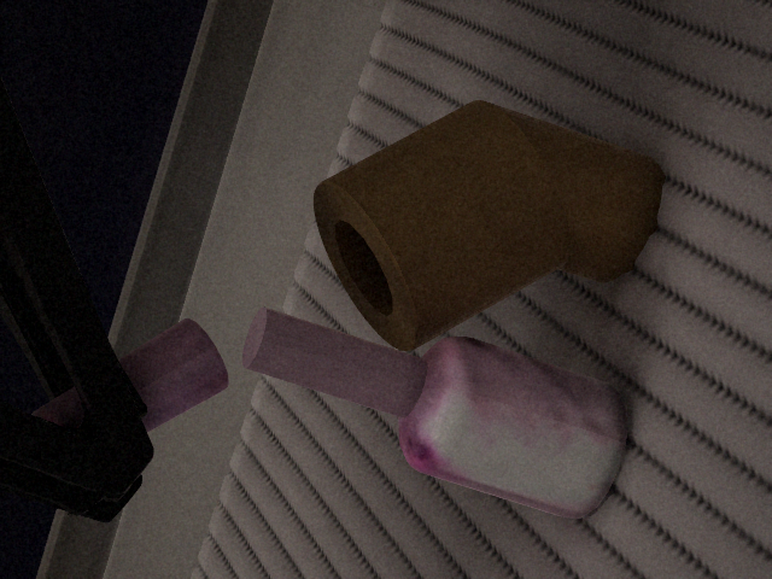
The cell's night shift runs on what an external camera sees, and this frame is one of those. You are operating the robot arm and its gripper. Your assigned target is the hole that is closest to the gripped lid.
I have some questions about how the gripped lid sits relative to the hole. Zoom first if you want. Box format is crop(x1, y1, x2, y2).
crop(50, 50, 500, 500)
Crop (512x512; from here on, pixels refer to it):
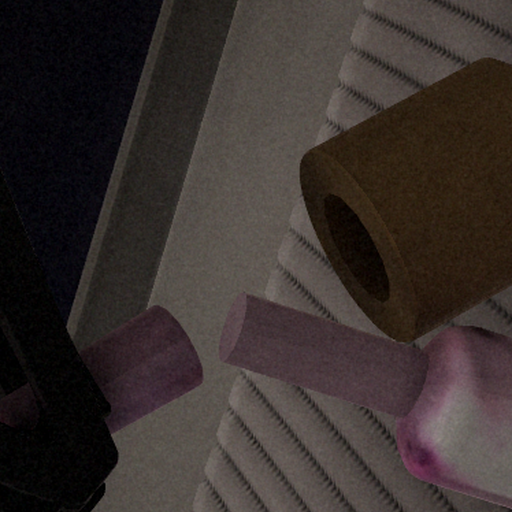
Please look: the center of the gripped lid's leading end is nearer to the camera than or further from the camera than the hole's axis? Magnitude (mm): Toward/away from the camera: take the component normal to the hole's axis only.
Further, 4.2 mm
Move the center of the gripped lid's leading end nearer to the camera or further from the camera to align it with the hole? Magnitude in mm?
Nearer, 4.2 mm
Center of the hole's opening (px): (356, 248)
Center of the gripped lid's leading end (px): (180, 343)
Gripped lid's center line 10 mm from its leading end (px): (130, 372)
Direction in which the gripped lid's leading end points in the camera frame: [0.82, -0.48, 0.32]
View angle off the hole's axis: 72.9°
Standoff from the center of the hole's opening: 33.7 mm
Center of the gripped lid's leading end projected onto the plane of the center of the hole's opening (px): (350, 250)
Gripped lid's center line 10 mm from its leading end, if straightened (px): (129, 371)
